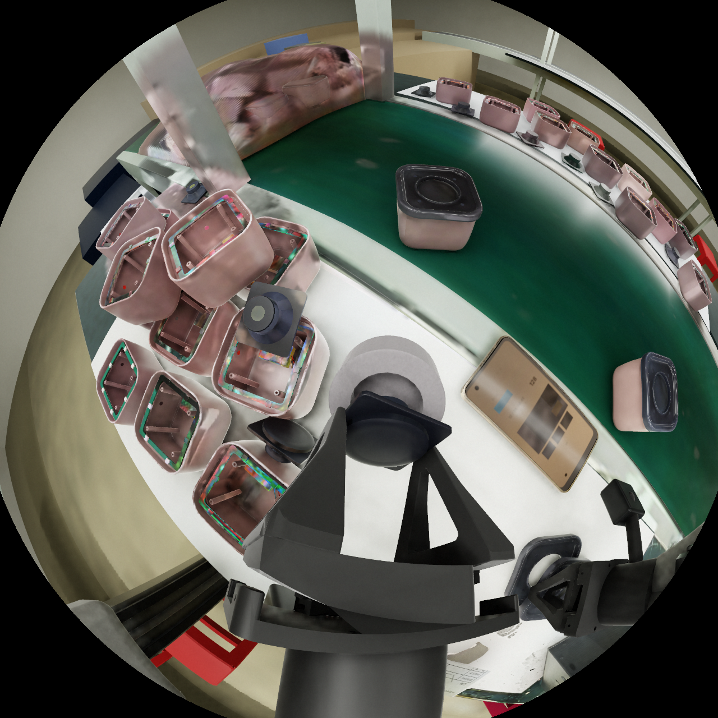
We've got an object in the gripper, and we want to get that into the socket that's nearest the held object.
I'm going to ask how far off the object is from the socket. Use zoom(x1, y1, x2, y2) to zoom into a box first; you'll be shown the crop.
zoom(330, 320, 480, 470)
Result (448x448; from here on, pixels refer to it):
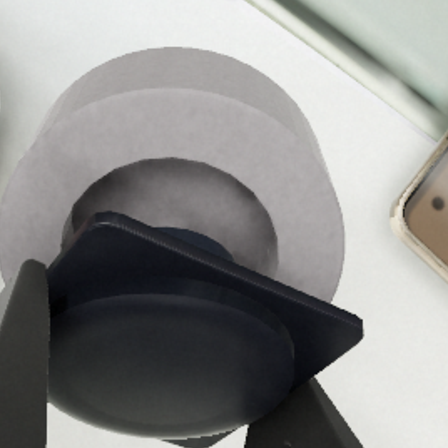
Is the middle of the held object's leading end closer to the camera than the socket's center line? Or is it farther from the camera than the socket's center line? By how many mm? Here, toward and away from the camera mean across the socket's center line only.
0.0 mm
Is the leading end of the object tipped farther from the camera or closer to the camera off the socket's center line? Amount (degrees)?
closer, 19°
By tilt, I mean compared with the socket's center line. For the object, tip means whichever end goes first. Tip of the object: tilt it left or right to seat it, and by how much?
Right by 2°
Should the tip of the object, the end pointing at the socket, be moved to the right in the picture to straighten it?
Yes
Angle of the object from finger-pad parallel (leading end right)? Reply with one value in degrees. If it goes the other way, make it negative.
0
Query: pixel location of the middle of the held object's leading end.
(165, 273)
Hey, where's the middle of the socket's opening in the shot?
(168, 258)
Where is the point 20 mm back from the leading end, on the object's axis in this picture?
(160, 359)
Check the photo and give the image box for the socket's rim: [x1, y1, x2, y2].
[59, 157, 278, 346]
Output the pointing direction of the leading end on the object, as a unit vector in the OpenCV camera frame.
[0.11, -0.62, 0.77]
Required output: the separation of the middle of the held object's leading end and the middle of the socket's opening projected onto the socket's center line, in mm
5.8 mm
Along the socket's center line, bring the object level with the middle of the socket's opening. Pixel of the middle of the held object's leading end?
(167, 258)
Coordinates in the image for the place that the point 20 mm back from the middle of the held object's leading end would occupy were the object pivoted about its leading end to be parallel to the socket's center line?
(159, 333)
